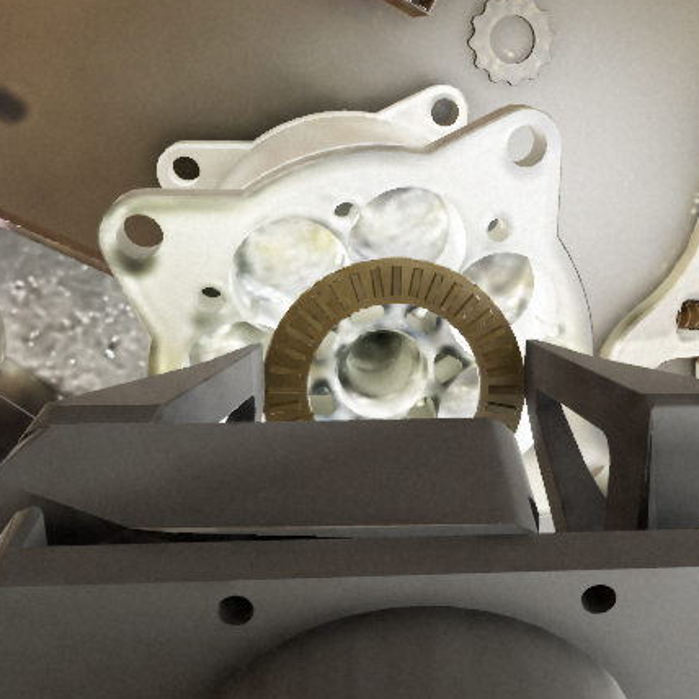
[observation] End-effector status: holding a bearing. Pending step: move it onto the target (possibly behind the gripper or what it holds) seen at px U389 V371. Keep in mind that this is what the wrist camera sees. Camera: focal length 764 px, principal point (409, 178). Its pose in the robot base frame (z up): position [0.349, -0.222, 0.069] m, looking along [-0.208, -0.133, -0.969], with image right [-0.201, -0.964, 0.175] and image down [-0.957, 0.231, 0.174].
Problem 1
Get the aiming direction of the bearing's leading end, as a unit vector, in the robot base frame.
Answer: [-0.12, -0.11, -0.99]
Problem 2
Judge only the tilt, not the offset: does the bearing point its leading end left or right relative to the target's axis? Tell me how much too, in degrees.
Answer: Right, 6°
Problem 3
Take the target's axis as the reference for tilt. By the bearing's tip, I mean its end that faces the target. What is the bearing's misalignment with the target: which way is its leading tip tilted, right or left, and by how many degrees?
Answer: Right, 6 degrees
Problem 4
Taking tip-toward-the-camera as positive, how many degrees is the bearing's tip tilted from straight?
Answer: -8 degrees
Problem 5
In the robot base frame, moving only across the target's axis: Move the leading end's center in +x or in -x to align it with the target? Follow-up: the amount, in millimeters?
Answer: -x, 0.5 mm
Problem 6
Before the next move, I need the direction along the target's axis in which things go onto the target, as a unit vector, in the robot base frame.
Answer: [0.00, 0.00, -1.00]
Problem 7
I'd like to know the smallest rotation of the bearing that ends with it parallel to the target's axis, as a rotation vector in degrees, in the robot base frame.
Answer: [7, -7, 0]
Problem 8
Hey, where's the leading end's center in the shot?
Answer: (393, 385)
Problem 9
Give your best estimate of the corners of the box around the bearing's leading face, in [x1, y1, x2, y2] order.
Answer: [261, 256, 524, 511]
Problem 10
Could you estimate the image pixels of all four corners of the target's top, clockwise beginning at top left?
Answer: (83, 208), (572, 95), (637, 503), (213, 635)
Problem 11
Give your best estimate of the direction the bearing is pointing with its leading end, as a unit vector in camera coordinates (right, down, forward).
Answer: [-0.04, -0.08, 1.00]
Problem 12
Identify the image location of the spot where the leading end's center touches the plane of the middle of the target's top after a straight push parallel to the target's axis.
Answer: (388, 369)
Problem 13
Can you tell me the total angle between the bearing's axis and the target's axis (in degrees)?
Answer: 10°
